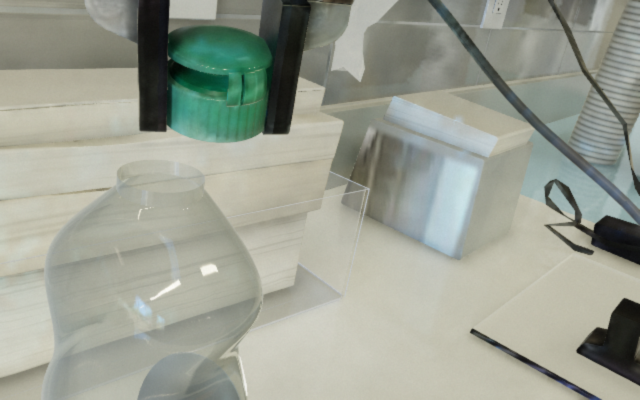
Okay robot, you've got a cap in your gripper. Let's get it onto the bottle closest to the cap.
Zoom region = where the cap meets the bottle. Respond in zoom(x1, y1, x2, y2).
zoom(50, 0, 330, 280)
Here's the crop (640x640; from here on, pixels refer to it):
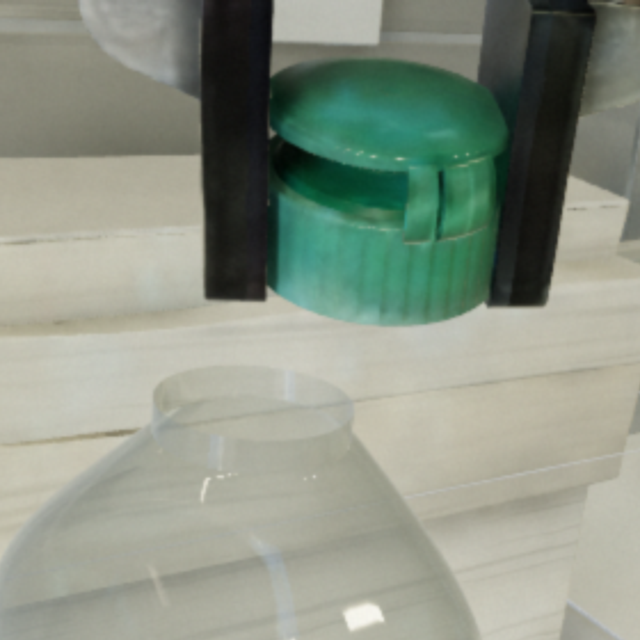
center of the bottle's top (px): (253, 433)
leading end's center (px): (376, 262)
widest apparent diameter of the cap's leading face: 247 px
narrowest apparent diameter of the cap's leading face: 120 px
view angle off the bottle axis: 66°
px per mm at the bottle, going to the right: 8.6
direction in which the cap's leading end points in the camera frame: [-0.17, 0.79, 0.58]
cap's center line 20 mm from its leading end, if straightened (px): (393, 97)
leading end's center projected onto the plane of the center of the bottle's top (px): (361, 414)
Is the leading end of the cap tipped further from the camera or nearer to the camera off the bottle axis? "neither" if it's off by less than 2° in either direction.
further
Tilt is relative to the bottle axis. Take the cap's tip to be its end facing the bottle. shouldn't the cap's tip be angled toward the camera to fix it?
yes
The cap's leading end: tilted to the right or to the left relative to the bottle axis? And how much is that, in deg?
right, 2°
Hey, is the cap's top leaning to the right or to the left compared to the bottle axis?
left
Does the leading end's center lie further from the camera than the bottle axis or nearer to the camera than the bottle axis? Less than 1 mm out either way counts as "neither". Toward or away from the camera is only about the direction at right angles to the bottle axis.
further
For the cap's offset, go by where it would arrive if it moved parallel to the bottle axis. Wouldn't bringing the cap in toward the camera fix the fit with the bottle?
Yes
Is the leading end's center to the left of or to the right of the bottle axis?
right
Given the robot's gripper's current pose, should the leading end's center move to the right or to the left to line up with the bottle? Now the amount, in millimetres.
left, 12.8 mm
